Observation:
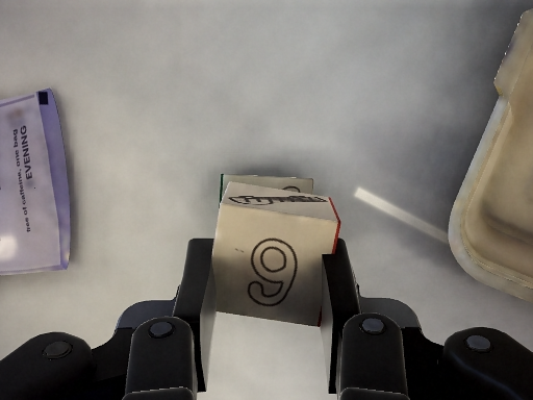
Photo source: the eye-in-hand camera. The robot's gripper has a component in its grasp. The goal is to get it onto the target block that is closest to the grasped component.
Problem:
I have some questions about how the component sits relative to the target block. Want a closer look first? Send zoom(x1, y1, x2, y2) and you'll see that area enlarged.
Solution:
zoom(180, 120, 390, 330)
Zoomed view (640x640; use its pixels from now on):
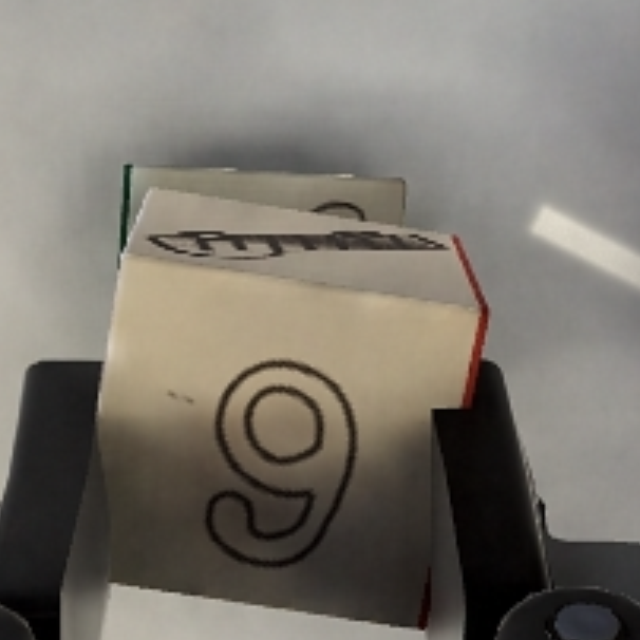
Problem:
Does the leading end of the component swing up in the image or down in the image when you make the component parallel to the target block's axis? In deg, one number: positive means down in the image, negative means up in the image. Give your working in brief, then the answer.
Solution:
Leading end at [278, 351]
20 mm back along its center line: [280, 412]
If it were straight, that would be at [274, 368]
The difference has a component of 43.9 px down in the image
At about 11.31 px/mm, that's 43.9 / 11.31 = 3.9 mm
Its back end leans asin(3.9 / 20) = 11° that way, so its leading end points up in the image
Answer: +11
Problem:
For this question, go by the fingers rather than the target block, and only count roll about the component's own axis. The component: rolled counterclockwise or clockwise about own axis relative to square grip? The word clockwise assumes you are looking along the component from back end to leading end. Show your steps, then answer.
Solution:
Across its leading end, its midline runs from [125, 327] to [431, 375]
Square in the fingers, that would run from [123, 352] to [434, 350]
So it's rolled about 10° clockwise
Answer: Clockwise
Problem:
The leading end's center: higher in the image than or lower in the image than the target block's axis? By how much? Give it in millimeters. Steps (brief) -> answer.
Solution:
Leading end at [278, 351], target block at [257, 305]
Gap along the axis ≈ 19.8 mm
Pushed straight on, it lands at [282, 337]
Its miss has a component of 31.9 px down in the image
Scale that way ≈ 9.05 px/mm
Offset = 31.9 / 9.05 = 3.5 mm
Answer: Lower, 3.5 mm
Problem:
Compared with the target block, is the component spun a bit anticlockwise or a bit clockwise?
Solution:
clockwise
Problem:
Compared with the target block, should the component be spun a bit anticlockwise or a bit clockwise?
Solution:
anticlockwise
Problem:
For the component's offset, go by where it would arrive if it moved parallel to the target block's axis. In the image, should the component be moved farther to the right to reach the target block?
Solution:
No
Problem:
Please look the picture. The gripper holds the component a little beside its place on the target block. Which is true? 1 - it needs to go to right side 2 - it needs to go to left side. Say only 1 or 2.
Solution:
2
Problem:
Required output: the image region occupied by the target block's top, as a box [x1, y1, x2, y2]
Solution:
[106, 161, 408, 449]
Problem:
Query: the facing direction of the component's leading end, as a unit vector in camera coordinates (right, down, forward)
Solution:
[0.00, -0.21, 0.98]
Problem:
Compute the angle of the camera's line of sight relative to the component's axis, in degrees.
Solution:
16°
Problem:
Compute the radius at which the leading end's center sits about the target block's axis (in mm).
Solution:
4.5 mm
